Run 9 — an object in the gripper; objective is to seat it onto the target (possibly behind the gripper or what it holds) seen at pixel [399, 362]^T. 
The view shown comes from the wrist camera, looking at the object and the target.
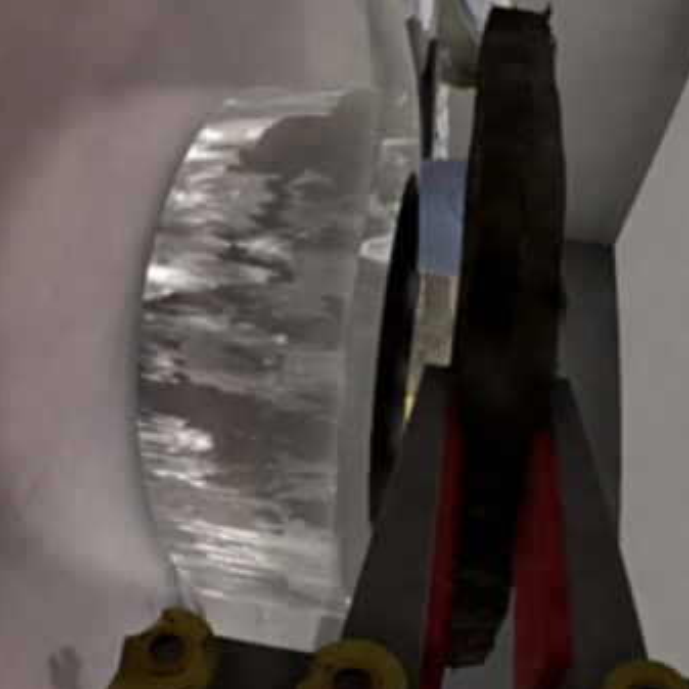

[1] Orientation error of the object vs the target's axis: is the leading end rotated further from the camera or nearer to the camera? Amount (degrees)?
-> Further, 0.1°

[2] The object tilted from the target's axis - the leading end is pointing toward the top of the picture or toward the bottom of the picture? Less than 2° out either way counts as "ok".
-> ok

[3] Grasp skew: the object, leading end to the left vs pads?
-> Yes
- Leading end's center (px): [450, 346]
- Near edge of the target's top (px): [377, 364]
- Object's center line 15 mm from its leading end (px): [495, 350]
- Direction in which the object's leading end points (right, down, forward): [-0.99, -0.10, 0.04]
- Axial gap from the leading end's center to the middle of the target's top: 17 mm
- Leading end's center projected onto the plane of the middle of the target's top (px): [396, 340]
